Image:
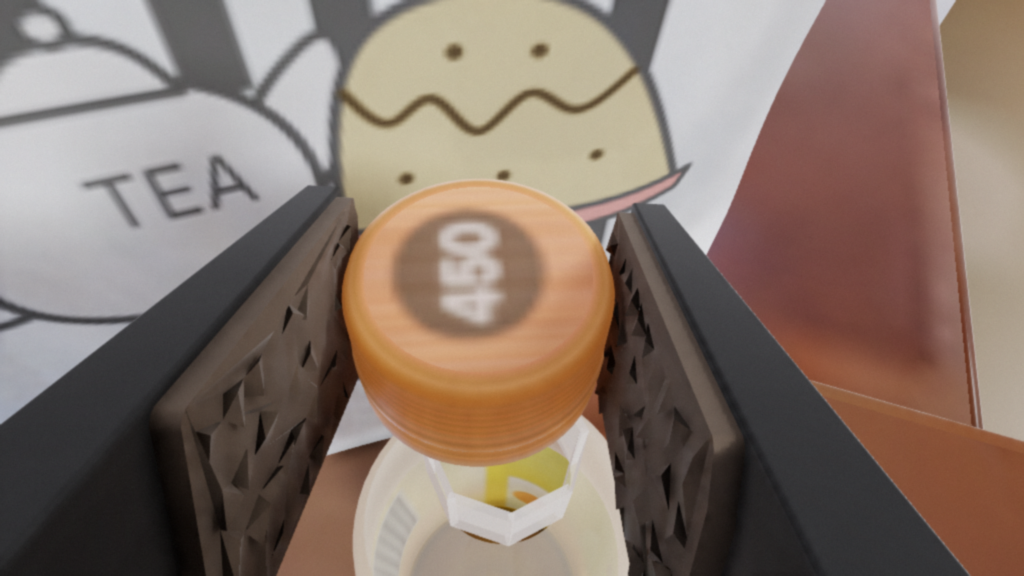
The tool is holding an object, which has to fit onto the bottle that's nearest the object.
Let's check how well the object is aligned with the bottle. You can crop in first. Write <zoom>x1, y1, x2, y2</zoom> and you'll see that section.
<zoom>280, 126, 730, 576</zoom>
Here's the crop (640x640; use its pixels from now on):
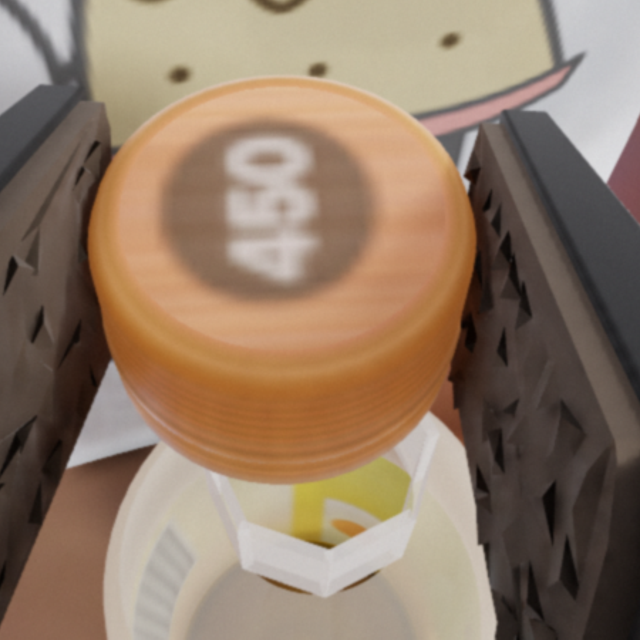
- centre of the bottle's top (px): (320,440)
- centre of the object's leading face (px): (284,322)
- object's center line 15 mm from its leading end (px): (283,232)
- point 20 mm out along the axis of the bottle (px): (327,360)
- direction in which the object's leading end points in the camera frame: [-0.04, 0.57, 0.82]
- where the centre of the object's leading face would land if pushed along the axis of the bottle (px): (284,406)
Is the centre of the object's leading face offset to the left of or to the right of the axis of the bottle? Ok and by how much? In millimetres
left, 4 mm
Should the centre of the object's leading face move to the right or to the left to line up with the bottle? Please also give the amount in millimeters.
right, 4 mm
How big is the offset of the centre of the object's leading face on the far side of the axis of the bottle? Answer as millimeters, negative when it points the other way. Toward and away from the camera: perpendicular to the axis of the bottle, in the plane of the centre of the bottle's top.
4
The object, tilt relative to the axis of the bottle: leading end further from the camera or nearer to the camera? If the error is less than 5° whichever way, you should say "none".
none
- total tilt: 1°
